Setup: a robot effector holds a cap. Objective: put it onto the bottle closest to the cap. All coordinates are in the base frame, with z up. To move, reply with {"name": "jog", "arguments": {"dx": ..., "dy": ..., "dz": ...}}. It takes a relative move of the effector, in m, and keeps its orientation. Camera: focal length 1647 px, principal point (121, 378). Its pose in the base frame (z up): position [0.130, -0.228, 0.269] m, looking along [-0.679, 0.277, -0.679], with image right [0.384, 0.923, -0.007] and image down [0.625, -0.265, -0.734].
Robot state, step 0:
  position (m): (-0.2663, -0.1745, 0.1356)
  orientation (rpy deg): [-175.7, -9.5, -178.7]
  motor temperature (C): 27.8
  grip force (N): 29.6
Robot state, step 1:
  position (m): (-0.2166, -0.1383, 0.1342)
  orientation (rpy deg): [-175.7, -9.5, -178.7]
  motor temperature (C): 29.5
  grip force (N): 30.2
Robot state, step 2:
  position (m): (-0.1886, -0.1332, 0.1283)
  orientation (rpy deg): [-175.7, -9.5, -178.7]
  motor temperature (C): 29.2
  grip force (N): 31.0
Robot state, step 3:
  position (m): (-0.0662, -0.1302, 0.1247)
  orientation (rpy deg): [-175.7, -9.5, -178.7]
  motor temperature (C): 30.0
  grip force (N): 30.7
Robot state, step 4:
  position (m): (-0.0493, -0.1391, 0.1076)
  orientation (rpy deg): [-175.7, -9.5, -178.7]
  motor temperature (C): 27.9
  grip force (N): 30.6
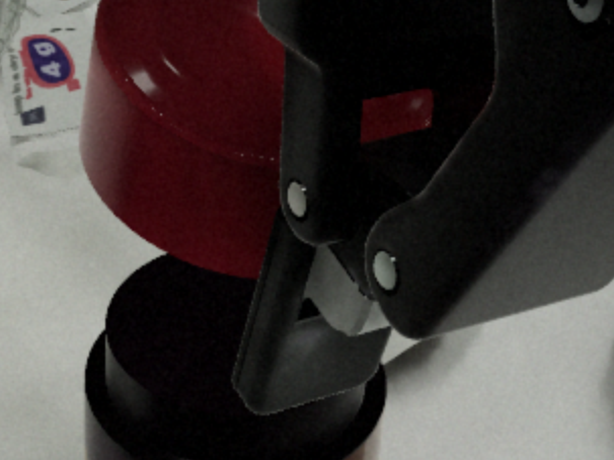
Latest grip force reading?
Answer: 30.6 N
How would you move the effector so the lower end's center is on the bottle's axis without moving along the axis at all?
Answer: {"name": "jog", "arguments": {"dx": -0.0003, "dy": -0.0002, "dz": 0.0000}}
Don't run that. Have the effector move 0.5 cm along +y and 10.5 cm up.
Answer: {"name": "jog", "arguments": {"dx": 0.0000, "dy": 0.0050, "dz": 0.1050}}
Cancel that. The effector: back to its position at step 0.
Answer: {"name": "jog", "arguments": {"dx": -0.2170, "dy": -0.0354, "dz": 0.0280}}
